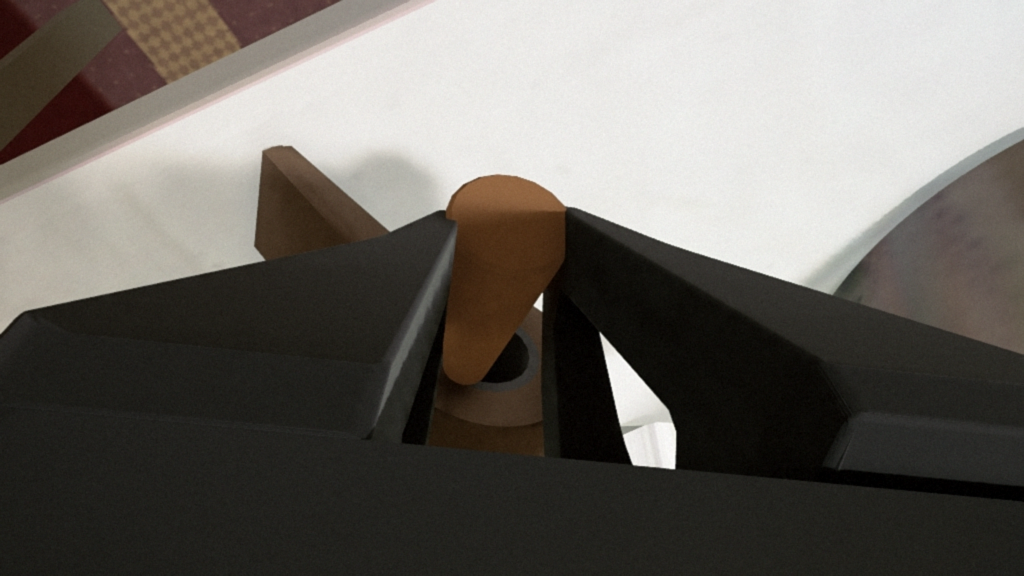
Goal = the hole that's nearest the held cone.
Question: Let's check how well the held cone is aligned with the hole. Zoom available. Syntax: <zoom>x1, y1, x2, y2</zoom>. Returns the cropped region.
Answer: <zoom>270, 130, 700, 560</zoom>
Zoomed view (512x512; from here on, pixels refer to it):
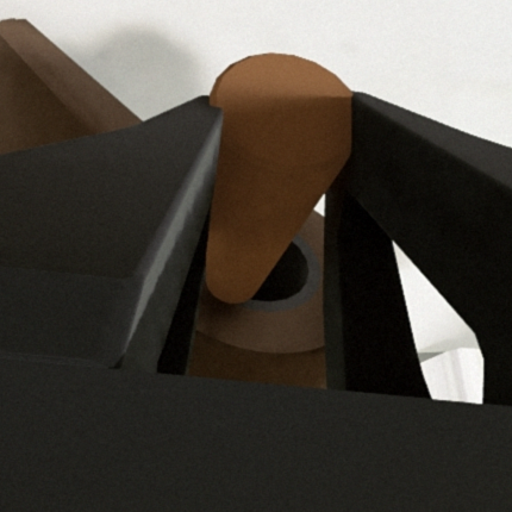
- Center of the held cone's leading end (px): [231, 283]
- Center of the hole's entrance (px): [255, 260]
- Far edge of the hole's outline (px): [267, 226]
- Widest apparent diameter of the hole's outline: 110 px
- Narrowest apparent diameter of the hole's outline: 74 px
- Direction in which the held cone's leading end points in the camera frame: [-0.21, 0.57, 0.80]
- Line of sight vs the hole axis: 48 deg
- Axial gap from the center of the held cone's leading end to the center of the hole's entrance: 1.3 mm
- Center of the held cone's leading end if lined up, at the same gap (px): [257, 254]
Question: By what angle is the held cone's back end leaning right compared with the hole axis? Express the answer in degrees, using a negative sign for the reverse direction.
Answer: 0
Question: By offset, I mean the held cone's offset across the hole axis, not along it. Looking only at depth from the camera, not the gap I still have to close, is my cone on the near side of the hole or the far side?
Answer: It's on the near side.
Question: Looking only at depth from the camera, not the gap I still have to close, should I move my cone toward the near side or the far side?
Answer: Toward the far side.
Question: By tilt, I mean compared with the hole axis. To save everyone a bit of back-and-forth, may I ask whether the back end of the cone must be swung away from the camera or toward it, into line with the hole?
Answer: Away
